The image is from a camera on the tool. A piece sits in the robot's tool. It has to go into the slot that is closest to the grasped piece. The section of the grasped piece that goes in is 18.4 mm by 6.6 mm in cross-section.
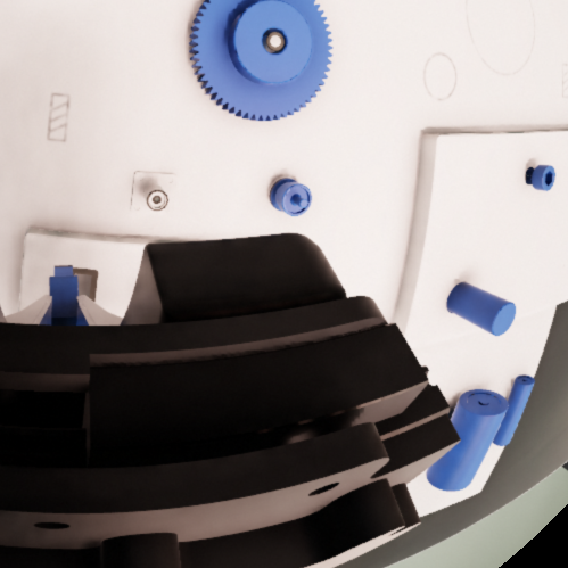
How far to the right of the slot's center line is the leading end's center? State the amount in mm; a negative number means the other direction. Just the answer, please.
-6.8

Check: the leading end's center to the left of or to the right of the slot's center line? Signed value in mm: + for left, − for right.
6.8

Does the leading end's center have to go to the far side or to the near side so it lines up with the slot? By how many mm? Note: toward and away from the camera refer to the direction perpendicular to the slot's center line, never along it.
Far side, 11.2 mm

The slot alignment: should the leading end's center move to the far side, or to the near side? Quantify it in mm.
Far side, 11.2 mm

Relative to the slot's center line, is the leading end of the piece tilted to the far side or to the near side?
Near side

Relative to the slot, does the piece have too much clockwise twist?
No.

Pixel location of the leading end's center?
x=64, y=286

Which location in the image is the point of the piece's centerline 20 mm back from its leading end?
x=64, y=317

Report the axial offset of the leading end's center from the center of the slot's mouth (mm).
21.0 mm

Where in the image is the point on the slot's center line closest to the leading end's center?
x=77, y=315

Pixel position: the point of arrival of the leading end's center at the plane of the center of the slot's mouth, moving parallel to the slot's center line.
x=69, y=268
